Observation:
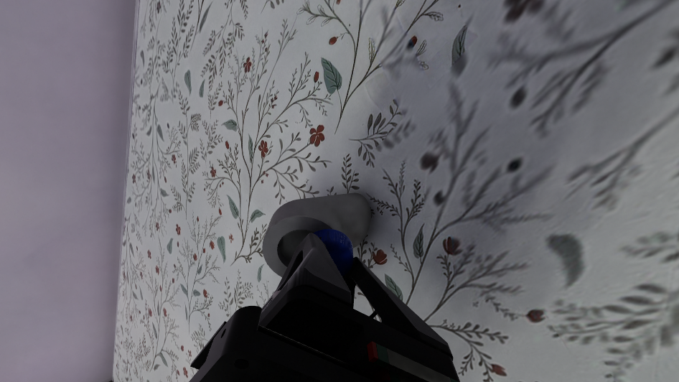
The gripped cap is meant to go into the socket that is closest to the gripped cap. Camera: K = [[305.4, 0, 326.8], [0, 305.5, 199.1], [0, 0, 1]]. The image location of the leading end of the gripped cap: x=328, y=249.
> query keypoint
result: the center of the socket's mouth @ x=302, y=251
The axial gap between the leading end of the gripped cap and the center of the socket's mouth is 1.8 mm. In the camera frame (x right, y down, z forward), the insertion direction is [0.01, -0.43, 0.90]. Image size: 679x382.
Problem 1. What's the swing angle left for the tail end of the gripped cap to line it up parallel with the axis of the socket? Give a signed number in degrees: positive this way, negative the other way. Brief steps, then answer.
Leading end at x=328, y=249
10 mm back along its center line: x=328, y=259
If it were straight, that would be at x=328, y=258
The difference has a component of 0.3 px right
At about 1.7 px/mm, that's 0.3 / 1.7 = 0.2 mm
Its tail end leans asin(0.2 / 10) = 1° that way, so its leading end points left
Answer: 1
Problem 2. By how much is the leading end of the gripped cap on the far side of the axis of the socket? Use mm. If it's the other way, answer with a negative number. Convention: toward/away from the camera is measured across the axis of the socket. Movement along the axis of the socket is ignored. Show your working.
Leading end at x=328, y=249, socket at x=302, y=251
Gap along the axis ≈ 1.8 mm
Pushed straight in, it lands at x=328, y=247
Its miss has a component of 6.2 px towards the camera
Scale that way ≈ 1.33 px/mm
Offset = 6.2 / 1.33 = 4.7 mm
Answer: -4.7
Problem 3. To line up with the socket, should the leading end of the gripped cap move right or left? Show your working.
Leading end at x=328, y=249, socket at x=302, y=251
Gap along the axis ≈ 1.8 mm
Pushed straight in, it lands at x=328, y=247
Its miss has a component of 25.2 px right
Scale that way ≈ 1.6 px/mm
Offset = 25.2 / 1.6 = 15.7 mm
Answer: left
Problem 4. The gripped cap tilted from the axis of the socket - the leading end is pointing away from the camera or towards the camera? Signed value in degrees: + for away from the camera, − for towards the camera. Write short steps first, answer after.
If it were straight, the gripped cap would be seen about 35° from end-on
It's seen about 38° from end-on
Its tail end leans 38 - 35 = 3° away from the camera, so its leading end points towards the camera
Answer: -3
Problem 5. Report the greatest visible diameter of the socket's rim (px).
51
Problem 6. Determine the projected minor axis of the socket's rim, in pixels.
42
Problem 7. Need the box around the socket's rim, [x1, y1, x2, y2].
[277, 229, 328, 272]
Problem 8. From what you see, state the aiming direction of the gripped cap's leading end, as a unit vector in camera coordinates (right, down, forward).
[0.00, -0.48, 0.87]
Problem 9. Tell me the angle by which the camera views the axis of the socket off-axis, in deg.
35
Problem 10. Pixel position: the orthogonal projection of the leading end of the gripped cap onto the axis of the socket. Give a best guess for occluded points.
x=302, y=253
